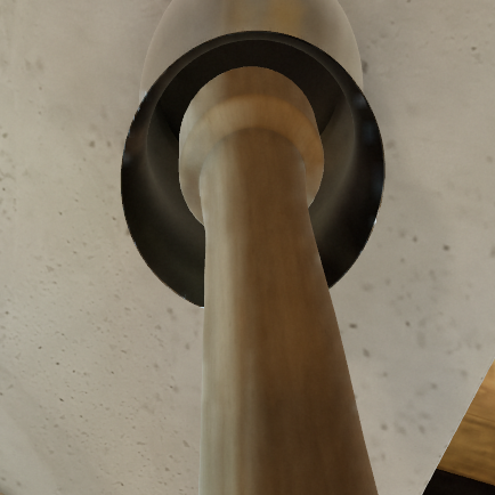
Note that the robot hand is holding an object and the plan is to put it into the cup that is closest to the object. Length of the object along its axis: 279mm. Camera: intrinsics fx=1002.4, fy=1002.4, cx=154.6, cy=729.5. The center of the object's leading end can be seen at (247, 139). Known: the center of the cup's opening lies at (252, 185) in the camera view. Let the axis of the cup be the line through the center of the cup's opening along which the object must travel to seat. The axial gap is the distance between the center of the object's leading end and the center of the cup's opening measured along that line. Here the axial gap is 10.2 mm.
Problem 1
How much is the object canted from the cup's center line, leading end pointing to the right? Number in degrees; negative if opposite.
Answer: -4
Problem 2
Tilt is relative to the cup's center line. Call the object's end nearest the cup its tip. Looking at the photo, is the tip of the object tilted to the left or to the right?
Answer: To the left.
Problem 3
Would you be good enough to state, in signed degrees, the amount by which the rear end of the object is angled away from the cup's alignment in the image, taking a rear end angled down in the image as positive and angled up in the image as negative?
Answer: +12°
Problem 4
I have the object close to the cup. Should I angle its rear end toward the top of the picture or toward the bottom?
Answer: Top
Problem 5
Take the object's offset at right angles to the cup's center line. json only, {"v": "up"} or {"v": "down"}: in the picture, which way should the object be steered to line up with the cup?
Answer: {"v": "down"}
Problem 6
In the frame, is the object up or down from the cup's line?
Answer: It's up from the line in the frame.
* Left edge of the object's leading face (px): (179, 140)
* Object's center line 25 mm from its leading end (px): (251, 183)
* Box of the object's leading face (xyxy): [179, 64, 315, 206]
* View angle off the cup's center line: 15°
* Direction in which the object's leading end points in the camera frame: [0.00, -0.82, 0.57]
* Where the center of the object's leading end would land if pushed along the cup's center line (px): (247, 130)
